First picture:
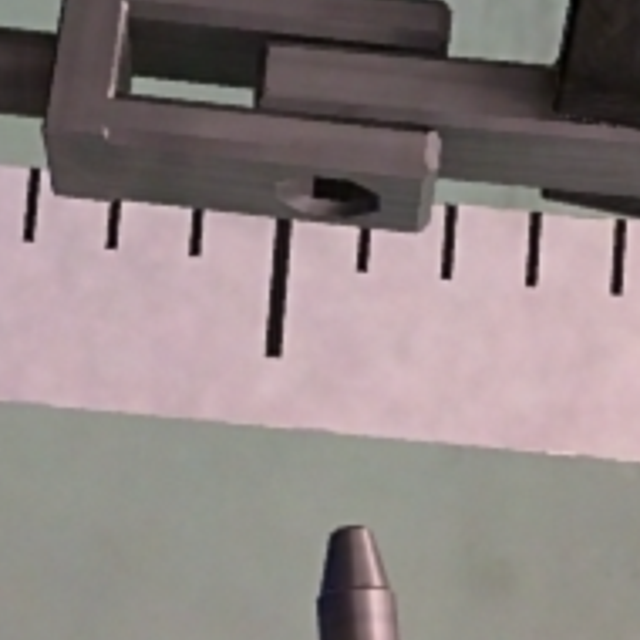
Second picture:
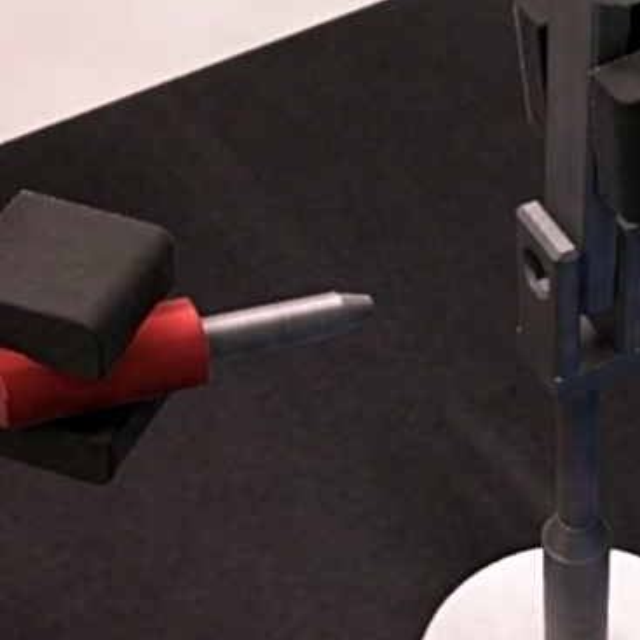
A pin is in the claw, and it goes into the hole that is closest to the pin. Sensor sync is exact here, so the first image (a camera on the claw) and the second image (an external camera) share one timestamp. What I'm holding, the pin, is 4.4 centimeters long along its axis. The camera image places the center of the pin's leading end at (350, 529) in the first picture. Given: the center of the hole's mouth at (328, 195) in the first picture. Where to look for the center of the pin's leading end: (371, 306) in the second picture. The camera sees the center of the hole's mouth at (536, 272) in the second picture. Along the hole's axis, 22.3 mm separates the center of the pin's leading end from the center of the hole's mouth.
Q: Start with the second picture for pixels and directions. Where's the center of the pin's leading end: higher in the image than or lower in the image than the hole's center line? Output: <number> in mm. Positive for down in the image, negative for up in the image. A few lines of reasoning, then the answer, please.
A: Leading end at (371, 306), hole at (536, 272)
Gap along the axis ≈ 22.3 mm
Pushed straight in, it lands at (535, 249)
Its miss has a component of 22.3 px up in the image
Scale that way ≈ 7.91 px/mm
Offset = 22.3 / 7.91 = 2.8 mm
Answer: -2.8
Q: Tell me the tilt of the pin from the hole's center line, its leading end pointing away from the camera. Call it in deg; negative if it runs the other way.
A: 8
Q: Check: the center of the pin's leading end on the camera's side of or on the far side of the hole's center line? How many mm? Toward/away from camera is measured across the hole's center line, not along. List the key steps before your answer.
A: The second picture: leading end at (371, 306), hole at (536, 272)
The first picture: leading end at (350, 529), hole at (328, 195)
Let g be the gap along the axis, d the offset away from the second picture's camera, and s the offset downward in the second picture
s ≈ -2.8 mm
In the second picture it looks 20.2 mm out along the axis: 0.94 g + 0.33 d = 20.2
In the first picture it looks 3.7 mm across the axis (right is positive): -0.72 d - 0.69 s = 3.7
Solving: g = 22.4 mm, d = -2.5 mm
Answer: 2.5 mm to the camera's side
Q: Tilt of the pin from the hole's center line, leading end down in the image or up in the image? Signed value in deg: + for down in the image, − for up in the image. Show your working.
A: Leading end at (371, 306)
30 mm back along its center line: (122, 357)
If it were straight, that would be at (127, 390)
The difference has a component of 32.5 px up in the image
At about 8.97 px/mm, that's 32.5 / 8.97 = 3.6 mm
Its tail end leans asin(3.6 / 30) = 7° that way, so its leading end points down in the image
Answer: 7
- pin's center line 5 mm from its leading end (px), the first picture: (356, 609)
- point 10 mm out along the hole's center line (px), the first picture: (312, 338)
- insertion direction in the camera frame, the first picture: [0.14, -0.88, 0.46]
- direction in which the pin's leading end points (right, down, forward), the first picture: [-0.04, -0.89, 0.46]
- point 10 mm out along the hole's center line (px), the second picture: (465, 297)
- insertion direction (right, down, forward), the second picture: [0.86, -0.35, 0.38]
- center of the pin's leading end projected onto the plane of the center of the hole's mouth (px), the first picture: (384, 200)
